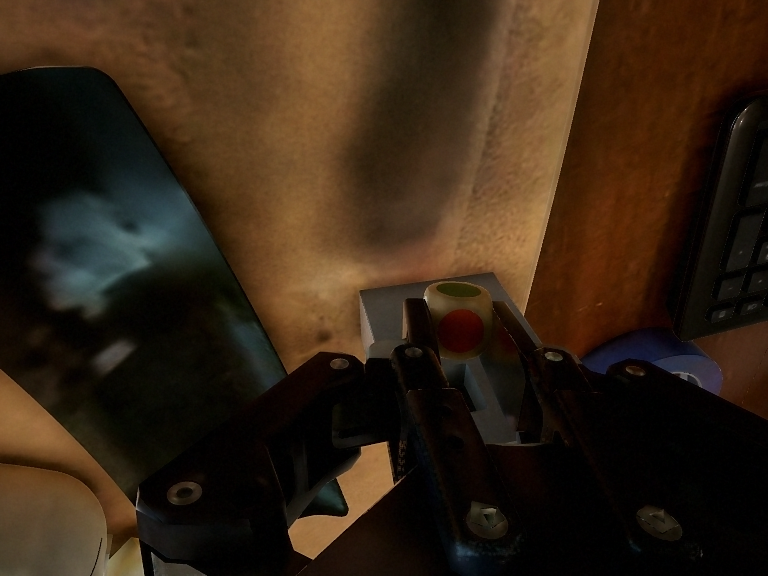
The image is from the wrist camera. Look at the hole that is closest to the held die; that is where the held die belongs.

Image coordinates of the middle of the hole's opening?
[448, 389]
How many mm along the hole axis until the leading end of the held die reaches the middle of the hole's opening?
27.0 mm
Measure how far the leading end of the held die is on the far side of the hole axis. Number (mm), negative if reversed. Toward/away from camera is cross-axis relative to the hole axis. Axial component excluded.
-5.1
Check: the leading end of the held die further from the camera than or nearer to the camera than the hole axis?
nearer
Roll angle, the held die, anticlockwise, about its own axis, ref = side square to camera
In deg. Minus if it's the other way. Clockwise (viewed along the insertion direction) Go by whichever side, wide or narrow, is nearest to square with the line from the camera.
11
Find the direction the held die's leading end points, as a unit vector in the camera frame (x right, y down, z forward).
[-0.05, 0.95, 0.31]
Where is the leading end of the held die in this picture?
[452, 347]
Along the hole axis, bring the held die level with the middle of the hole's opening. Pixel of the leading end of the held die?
[447, 400]
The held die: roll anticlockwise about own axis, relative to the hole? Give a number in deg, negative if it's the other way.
-11
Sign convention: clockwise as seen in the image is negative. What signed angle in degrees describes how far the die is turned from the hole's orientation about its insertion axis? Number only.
-11
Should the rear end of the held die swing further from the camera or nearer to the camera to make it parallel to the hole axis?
nearer
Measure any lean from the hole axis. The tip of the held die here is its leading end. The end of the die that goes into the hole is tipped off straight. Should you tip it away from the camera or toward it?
away
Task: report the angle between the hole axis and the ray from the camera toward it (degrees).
42°
